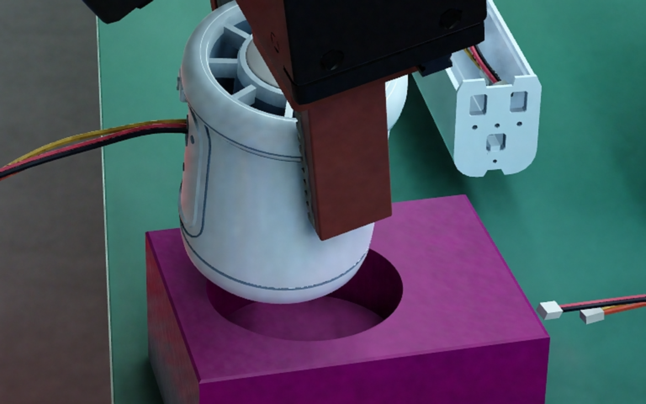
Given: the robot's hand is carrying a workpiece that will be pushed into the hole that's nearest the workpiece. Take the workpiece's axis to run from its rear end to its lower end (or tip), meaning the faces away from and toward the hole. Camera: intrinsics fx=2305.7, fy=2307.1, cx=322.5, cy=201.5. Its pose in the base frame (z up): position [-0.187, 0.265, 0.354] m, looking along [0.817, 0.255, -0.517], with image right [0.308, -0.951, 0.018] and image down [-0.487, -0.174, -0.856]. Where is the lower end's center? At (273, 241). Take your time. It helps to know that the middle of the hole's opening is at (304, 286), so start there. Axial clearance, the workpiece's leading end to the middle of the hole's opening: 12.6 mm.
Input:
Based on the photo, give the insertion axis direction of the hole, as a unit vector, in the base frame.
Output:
[0.00, 0.00, -1.00]

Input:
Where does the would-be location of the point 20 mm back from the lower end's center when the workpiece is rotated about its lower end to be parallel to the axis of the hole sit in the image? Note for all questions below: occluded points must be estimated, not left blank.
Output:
(274, 176)

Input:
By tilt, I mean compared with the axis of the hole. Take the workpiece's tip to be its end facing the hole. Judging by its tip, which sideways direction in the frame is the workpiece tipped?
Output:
Left

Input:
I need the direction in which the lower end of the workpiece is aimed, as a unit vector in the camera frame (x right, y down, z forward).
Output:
[-0.10, 0.72, 0.68]

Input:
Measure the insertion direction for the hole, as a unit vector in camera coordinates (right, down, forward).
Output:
[-0.02, 0.86, 0.52]

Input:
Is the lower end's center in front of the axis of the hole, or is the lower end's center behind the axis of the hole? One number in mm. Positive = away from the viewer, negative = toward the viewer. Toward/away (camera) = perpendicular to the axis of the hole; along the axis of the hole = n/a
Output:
1.9

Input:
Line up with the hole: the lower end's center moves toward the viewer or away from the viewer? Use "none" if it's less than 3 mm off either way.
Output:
none

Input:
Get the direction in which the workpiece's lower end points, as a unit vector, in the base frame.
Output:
[0.17, 0.15, -0.97]

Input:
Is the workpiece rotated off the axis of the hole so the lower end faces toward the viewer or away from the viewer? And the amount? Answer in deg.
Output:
12 degrees away

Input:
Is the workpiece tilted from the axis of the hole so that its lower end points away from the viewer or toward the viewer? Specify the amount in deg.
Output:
12 degrees away

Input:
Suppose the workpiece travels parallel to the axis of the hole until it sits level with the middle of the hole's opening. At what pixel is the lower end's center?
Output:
(273, 281)

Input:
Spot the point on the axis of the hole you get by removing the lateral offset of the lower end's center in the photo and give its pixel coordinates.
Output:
(305, 246)

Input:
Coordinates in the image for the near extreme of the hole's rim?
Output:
(304, 342)

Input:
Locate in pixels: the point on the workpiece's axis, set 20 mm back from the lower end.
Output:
(280, 186)

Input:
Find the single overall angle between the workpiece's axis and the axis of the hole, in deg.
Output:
13
